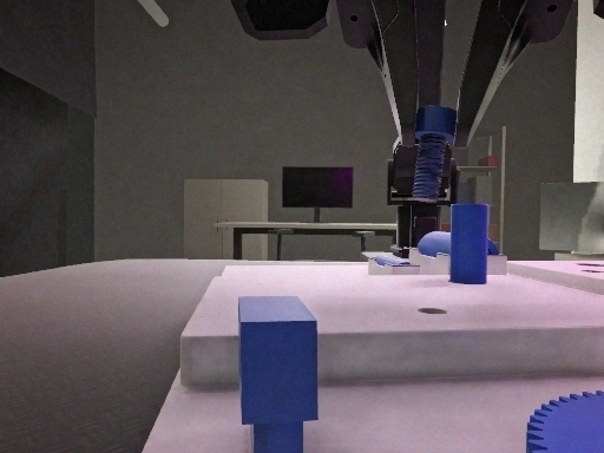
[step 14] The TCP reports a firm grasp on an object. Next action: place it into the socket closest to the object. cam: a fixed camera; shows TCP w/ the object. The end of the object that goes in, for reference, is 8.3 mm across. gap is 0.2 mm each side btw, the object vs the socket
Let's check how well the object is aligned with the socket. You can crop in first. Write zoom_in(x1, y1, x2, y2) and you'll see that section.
zoom_in(270, 50, 560, 340)
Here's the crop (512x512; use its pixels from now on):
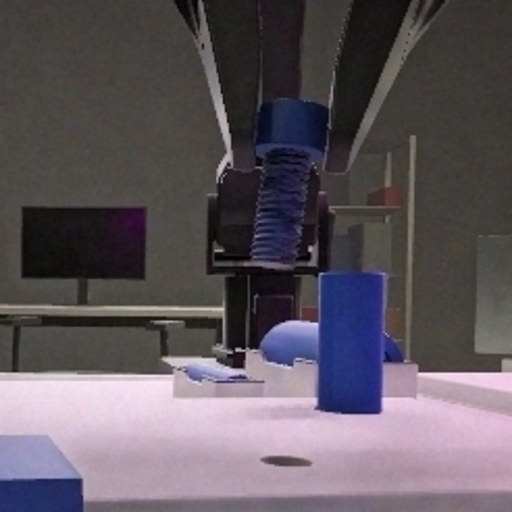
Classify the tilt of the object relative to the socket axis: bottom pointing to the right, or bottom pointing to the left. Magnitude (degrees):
7 degrees left
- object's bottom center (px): (272, 265)
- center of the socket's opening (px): (286, 460)
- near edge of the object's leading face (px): (273, 261)
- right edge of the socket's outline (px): (313, 462)
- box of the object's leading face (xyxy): [249, 260, 296, 269]
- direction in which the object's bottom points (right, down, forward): [-0.16, 0.99, -0.04]
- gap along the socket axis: 35 mm
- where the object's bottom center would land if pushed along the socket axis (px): (269, 461)
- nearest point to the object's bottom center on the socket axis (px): (289, 265)
